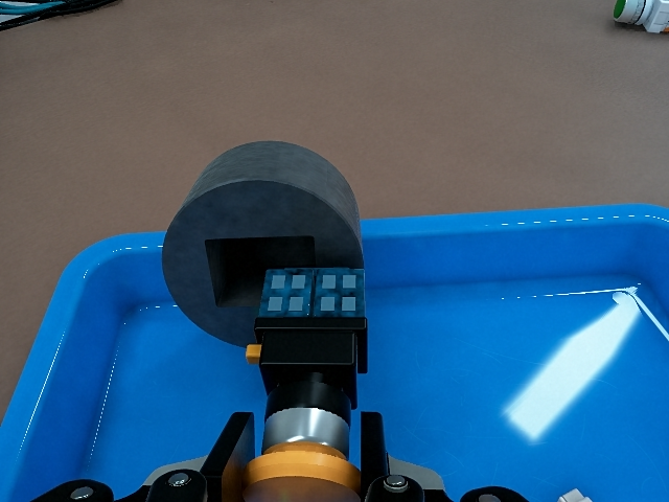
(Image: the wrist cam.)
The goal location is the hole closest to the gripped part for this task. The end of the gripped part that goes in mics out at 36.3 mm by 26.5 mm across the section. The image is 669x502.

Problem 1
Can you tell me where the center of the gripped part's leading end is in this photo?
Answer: [318, 281]
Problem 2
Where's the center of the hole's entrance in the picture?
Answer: [263, 272]
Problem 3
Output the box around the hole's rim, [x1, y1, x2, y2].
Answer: [203, 235, 318, 307]
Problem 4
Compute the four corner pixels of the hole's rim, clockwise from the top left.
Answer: [203, 239], [313, 235], [318, 303], [216, 307]
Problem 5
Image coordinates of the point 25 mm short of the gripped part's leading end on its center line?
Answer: [314, 337]
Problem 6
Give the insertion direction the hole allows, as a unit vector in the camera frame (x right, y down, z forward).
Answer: [0.00, -0.49, 0.87]
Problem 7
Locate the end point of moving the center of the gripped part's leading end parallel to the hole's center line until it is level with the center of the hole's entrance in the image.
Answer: [318, 276]
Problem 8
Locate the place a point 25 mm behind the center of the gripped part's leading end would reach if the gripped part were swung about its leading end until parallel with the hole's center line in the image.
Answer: [316, 322]
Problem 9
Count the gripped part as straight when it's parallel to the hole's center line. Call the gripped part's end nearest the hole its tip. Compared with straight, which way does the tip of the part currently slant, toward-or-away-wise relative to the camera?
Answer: Toward the camera
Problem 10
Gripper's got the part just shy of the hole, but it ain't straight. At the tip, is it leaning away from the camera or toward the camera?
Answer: Toward
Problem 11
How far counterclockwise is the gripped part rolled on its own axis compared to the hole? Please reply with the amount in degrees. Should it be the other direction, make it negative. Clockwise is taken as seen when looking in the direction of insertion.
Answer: 0
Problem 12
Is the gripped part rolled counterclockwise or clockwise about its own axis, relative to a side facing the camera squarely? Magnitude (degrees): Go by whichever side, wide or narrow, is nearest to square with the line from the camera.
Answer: 7° counterclockwise
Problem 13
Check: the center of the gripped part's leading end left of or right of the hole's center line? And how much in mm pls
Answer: 20.8 mm right
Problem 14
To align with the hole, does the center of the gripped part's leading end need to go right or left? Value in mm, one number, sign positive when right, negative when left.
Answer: -20.8
